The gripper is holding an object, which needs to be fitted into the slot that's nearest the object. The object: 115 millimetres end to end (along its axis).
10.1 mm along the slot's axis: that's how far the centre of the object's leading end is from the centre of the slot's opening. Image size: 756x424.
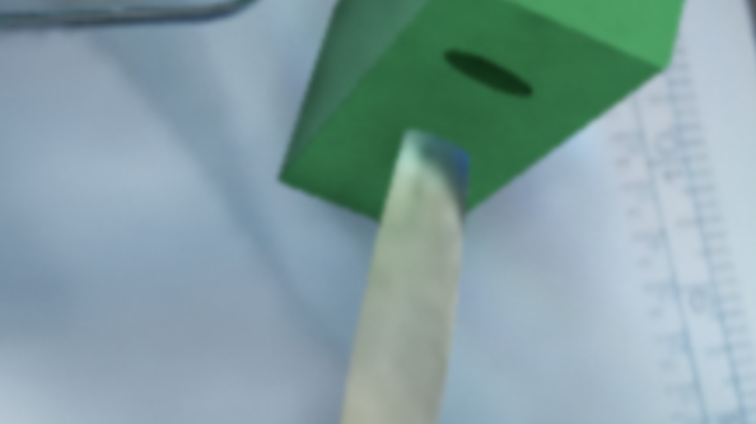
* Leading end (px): (438,146)
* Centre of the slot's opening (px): (488,73)
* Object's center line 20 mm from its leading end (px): (415,274)
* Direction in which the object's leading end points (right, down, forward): [0.15, -0.85, 0.50]
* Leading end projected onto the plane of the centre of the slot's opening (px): (457,81)

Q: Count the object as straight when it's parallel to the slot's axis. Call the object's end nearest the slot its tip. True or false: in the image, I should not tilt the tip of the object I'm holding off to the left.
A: True

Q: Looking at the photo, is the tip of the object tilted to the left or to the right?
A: To the left.

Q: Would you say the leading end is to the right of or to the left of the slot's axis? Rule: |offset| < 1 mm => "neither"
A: Left

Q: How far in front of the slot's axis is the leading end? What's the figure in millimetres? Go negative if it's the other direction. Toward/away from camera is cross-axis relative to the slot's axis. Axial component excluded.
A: -4

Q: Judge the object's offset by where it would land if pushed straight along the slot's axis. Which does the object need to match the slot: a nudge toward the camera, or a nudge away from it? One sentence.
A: It needs a nudge toward the camera.

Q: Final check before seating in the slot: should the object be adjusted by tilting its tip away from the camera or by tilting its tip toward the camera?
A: It should be adjusted by tilting its tip 12.0° toward the camera.

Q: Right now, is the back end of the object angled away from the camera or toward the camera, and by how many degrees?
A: Toward the camera, 12.0 degrees
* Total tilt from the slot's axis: 13.0°
